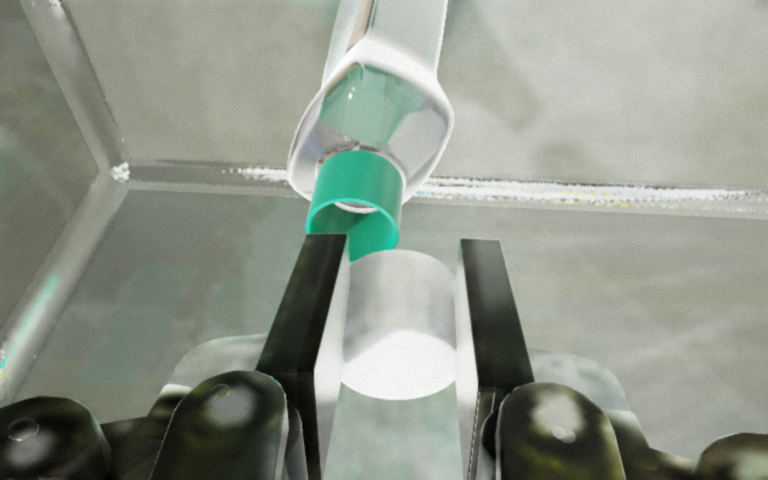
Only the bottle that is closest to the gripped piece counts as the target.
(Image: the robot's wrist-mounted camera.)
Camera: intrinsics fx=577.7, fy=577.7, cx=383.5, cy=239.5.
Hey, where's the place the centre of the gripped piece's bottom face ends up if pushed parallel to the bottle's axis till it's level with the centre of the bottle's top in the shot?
(400, 239)
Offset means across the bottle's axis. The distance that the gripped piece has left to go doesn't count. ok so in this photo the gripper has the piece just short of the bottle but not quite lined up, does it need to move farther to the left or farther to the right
farther to the left
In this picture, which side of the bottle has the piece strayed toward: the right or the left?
It has strayed toward the right.
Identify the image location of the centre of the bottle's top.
(352, 233)
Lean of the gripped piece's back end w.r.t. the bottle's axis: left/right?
Right
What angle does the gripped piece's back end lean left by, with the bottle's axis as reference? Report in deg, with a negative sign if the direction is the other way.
-4
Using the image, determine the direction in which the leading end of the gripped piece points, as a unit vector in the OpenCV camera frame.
[0.00, -0.71, 0.70]
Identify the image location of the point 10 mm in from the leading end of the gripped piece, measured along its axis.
(397, 330)
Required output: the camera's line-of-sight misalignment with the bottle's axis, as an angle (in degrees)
47
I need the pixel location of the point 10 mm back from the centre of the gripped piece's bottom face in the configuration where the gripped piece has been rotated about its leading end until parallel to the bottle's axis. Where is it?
(393, 331)
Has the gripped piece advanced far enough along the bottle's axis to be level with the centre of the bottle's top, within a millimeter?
No
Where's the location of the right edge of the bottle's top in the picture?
(399, 238)
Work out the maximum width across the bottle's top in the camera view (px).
94
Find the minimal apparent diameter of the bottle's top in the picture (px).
64
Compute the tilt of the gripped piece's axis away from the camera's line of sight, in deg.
50
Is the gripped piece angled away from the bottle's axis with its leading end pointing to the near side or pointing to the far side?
Far side
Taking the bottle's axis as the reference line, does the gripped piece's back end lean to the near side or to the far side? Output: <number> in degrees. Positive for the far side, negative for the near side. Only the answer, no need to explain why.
-2
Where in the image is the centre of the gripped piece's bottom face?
(396, 289)
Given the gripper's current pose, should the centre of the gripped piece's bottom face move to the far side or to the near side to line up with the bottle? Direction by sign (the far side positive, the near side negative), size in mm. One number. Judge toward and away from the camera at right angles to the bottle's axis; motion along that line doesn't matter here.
-0.3
